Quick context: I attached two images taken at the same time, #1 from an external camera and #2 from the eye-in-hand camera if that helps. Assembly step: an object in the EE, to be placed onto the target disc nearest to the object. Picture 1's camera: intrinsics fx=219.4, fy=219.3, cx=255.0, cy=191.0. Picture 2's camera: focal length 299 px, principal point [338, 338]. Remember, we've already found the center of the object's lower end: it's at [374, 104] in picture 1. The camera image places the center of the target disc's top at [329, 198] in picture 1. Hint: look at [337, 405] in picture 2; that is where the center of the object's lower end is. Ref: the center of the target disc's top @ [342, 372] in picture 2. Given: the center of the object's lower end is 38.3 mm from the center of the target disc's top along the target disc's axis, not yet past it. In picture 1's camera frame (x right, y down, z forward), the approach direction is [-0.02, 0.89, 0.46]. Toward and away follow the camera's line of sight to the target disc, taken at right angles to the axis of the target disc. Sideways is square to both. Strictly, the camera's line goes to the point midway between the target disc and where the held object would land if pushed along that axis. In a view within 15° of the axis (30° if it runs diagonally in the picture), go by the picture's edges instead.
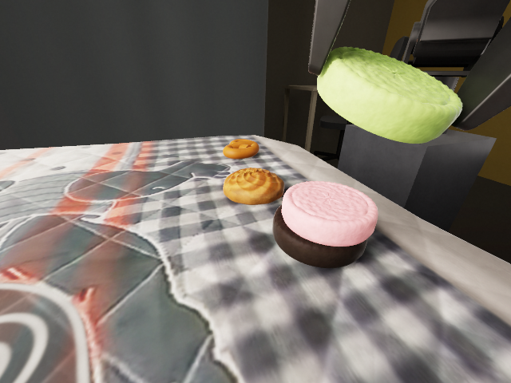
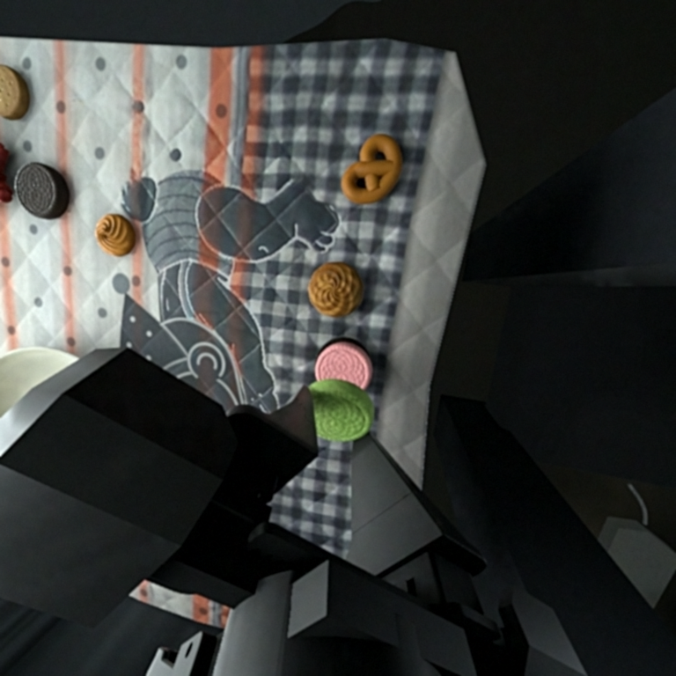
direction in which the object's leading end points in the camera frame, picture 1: [-0.22, 0.64, 0.74]

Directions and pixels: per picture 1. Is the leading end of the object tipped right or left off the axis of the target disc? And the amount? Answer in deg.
left, 19°

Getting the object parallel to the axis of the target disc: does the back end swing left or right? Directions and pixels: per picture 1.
left
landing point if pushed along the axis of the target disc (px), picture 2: [347, 383]

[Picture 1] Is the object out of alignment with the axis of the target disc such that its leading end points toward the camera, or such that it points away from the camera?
away

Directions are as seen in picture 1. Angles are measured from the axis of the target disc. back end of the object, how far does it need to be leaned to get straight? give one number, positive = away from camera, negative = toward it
+16°
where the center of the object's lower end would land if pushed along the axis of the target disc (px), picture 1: [349, 204]
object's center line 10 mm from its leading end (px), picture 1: [395, 73]
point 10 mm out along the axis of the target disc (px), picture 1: [333, 176]

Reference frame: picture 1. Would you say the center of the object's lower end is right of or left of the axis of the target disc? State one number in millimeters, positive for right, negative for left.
8.4

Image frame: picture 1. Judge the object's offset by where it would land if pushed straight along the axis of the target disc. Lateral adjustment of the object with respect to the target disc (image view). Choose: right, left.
Left
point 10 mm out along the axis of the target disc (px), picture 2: [339, 377]

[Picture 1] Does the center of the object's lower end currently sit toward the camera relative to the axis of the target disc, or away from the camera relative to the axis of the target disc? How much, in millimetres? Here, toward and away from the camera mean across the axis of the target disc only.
toward, 1.9 mm

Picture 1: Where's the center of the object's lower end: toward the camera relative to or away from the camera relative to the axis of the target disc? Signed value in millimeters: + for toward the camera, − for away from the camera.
1.9

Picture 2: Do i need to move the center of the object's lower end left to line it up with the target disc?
yes

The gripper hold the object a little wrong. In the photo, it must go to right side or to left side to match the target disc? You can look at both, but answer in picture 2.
Left side
